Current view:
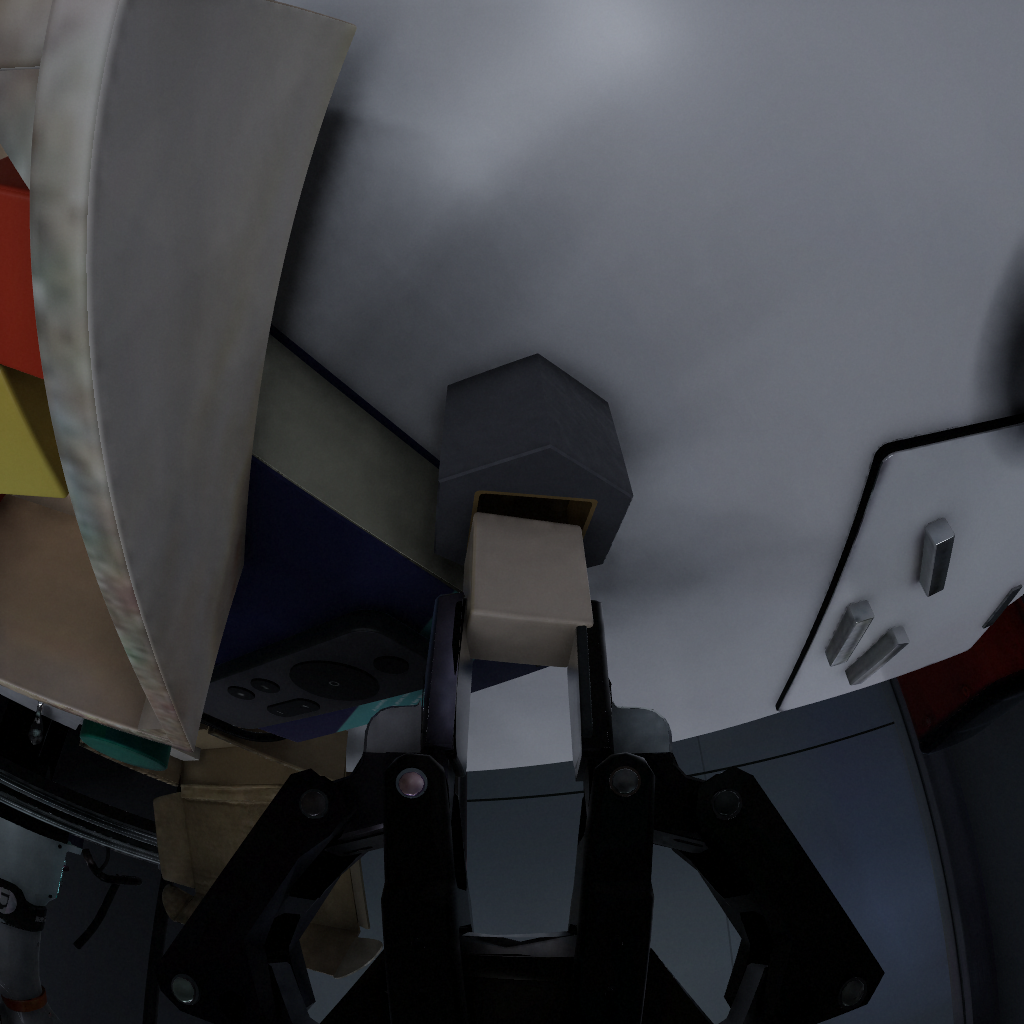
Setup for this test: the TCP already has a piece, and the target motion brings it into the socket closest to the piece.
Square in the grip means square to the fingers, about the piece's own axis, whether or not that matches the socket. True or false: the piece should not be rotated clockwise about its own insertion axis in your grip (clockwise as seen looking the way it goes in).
True
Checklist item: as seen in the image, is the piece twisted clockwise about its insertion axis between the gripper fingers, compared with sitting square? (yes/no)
Yes
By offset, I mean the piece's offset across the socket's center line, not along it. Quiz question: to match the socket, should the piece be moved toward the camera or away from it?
Toward it
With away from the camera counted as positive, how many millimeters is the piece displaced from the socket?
1.5 mm
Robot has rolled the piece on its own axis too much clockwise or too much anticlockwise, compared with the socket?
clockwise
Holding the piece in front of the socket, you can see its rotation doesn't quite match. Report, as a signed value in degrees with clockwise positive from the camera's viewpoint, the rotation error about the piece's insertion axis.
+2 degrees
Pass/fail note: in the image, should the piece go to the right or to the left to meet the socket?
To the right
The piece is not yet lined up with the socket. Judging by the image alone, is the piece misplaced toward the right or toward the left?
Toward the left
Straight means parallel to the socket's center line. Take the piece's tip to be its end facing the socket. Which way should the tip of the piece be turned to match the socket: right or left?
Left
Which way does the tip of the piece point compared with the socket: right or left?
Right
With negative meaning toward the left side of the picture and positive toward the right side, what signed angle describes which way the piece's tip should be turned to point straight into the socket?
-3°
